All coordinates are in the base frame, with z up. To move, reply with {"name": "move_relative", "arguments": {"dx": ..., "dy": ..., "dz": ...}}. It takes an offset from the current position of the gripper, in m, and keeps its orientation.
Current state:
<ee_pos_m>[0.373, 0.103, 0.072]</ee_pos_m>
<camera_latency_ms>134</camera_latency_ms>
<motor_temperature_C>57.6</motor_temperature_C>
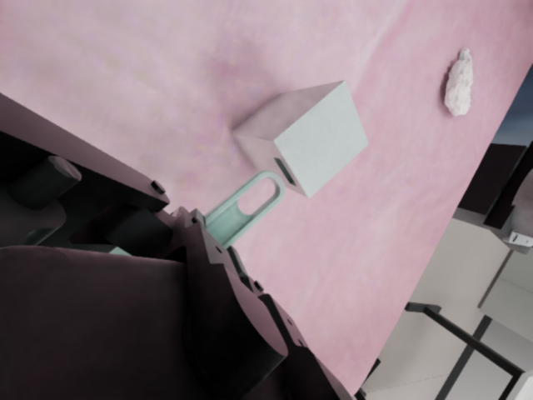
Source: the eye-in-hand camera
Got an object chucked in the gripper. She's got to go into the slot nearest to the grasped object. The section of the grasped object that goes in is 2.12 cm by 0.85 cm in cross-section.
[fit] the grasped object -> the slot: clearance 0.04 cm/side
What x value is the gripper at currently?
0.373
